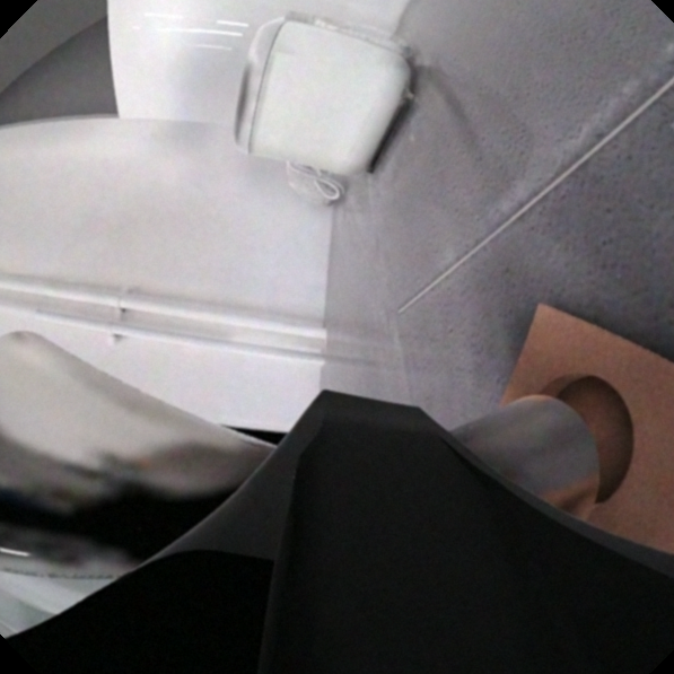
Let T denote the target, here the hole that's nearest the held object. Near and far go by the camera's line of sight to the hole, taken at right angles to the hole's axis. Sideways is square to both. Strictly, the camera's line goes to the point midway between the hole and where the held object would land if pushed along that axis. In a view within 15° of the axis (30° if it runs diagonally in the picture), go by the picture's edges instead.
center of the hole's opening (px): [571, 443]
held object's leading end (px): [532, 473]
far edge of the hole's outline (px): [520, 454]
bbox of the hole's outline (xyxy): [520, 373, 633, 512]
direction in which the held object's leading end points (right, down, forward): [0.95, 0.12, 0.28]
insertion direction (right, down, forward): [0.95, 0.15, 0.29]
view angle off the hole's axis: 31°
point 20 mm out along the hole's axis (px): [536, 449]
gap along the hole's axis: 24.8 mm
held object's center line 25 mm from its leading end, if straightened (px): [461, 485]
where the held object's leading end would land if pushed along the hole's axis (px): [576, 463]
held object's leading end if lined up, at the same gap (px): [526, 450]

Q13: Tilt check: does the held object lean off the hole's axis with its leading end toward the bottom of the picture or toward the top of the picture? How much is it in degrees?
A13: up, 1°

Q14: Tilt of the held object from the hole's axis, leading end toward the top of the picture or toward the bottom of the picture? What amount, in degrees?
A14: up, 1°

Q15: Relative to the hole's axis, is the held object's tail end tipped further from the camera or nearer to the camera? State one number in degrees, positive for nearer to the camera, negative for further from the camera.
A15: -1

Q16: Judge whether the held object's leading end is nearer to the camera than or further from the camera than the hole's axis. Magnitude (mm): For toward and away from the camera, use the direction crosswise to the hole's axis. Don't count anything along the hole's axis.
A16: nearer, 1.3 mm

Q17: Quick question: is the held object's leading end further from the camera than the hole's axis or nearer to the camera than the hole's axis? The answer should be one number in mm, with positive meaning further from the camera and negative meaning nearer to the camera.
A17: -1.3
